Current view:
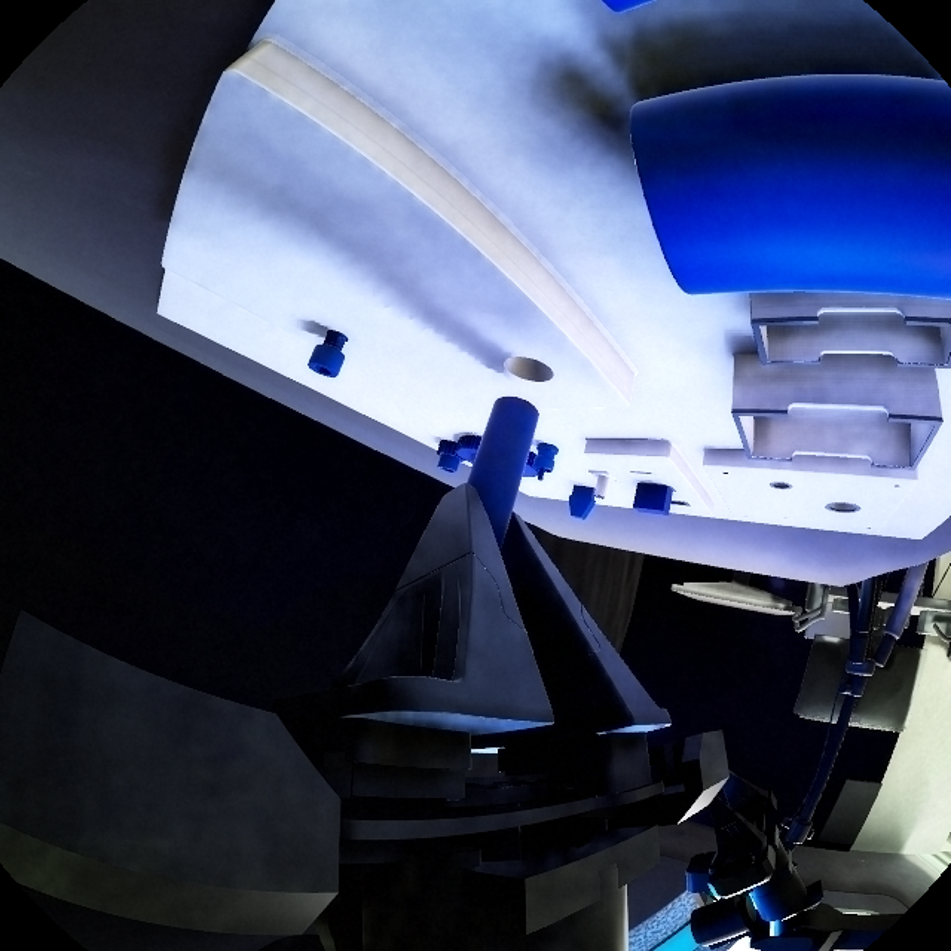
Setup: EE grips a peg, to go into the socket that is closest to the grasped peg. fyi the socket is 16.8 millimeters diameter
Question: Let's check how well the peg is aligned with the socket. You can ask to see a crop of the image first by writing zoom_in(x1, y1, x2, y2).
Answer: zoom_in(390, 360, 610, 580)
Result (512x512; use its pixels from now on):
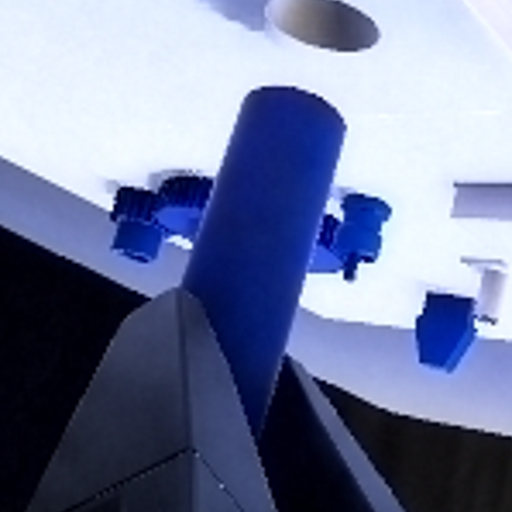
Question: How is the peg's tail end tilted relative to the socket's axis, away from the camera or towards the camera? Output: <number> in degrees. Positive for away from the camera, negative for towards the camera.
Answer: -11
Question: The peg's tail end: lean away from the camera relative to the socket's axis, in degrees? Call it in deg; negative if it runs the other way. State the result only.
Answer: -11
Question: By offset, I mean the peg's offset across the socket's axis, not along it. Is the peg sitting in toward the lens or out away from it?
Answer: out
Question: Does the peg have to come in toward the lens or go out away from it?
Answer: in
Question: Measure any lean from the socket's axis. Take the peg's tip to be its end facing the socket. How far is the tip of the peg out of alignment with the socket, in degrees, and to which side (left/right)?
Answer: 2 degrees, right
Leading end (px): (294, 115)
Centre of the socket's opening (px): (322, 24)
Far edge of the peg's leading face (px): (287, 141)
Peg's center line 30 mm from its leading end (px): (237, 302)
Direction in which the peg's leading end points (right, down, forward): [0.29, -0.89, 0.36]
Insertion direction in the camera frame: [0.27, -0.95, 0.18]
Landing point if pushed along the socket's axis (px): (314, 39)
